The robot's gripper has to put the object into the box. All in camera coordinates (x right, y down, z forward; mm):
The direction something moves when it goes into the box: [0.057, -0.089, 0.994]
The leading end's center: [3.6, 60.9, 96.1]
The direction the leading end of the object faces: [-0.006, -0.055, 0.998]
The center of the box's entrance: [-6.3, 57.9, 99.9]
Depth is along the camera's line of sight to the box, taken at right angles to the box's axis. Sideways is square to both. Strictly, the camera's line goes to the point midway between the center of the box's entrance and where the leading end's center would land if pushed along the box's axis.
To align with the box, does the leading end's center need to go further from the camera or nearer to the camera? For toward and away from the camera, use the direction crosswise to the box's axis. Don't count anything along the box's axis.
nearer

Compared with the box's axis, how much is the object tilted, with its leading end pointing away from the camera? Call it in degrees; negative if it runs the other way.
2

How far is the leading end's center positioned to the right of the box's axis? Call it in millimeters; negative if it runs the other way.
10

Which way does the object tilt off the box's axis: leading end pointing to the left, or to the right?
left
